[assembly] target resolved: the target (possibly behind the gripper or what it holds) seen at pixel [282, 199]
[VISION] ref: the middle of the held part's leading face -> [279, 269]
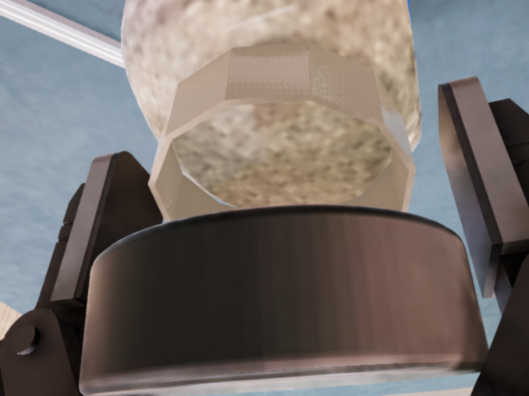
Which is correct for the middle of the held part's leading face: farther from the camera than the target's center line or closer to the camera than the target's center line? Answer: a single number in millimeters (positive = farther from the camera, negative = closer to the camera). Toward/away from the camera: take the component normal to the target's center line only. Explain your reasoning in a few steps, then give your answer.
Leading end at [279, 269], target at [282, 199]
Gap along the axis ≈ 21.0 mm
Pushed straight on, it lands at [280, 185]
Its miss has a component of 13.9 px closer to the camera
Scale that way ≈ 2.96 px/mm
Offset = 13.9 / 2.96 = 4.7 mm
Answer: -4.7
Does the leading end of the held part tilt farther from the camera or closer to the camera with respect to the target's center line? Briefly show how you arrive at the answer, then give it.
If it were straight, the held part would be seen about 59° from end-on
It's seen about 75° from end-on
Its back end leans 75 - 59 = 16° farther from the camera, so its leading end points closer to the camera
Answer: Closer
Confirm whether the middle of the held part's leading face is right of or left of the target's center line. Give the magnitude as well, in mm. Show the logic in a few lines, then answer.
Leading end at [279, 269], target at [282, 199]
Gap along the axis ≈ 21.0 mm
Pushed straight on, it lands at [280, 185]
Its miss has a component of 2.2 px left
Scale that way ≈ 4.54 px/mm
Offset = 2.2 / 4.54 = 0.5 mm
Answer: 0.5 mm left
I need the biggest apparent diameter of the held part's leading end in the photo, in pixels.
371
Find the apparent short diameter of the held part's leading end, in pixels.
101
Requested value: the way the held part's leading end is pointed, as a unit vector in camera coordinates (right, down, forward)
[-0.06, -0.92, 0.39]
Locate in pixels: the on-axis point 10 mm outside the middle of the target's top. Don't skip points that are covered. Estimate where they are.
[282, 236]
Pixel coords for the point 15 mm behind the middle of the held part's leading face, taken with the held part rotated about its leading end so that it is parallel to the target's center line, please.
[278, 347]
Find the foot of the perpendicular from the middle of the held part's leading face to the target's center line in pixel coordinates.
[281, 282]
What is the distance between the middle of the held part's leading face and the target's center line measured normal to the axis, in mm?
4.7
